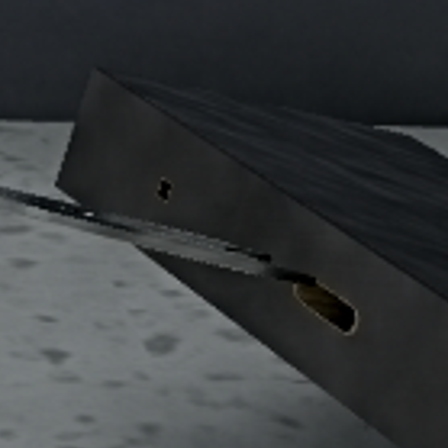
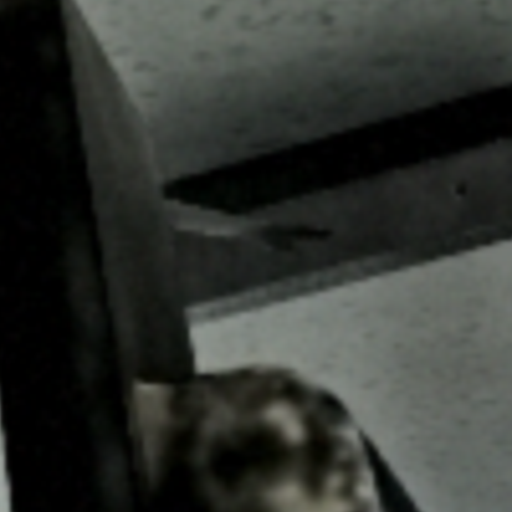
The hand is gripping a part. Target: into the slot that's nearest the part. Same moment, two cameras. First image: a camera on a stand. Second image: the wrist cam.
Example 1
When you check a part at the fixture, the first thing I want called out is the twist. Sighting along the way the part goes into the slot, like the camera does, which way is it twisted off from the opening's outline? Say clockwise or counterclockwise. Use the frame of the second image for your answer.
counterclockwise

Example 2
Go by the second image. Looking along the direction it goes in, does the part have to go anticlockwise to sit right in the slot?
No

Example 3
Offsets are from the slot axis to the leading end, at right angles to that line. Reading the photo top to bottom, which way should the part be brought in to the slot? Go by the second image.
Toward the top

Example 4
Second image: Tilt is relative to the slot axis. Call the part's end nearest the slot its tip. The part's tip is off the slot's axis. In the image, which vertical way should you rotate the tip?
Down

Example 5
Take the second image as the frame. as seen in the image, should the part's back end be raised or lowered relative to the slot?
it should be raised.
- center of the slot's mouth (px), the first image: (325, 303)
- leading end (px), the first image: (290, 270)
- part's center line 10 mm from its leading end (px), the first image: (181, 243)
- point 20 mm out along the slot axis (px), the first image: (94, 262)
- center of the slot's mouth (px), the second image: (293, 238)
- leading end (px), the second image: (309, 241)
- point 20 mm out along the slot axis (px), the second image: (274, 226)
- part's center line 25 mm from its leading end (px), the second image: (286, 237)
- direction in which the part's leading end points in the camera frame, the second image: [0.30, 0.21, 0.93]
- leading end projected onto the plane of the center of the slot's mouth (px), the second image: (311, 242)
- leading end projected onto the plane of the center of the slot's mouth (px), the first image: (314, 274)
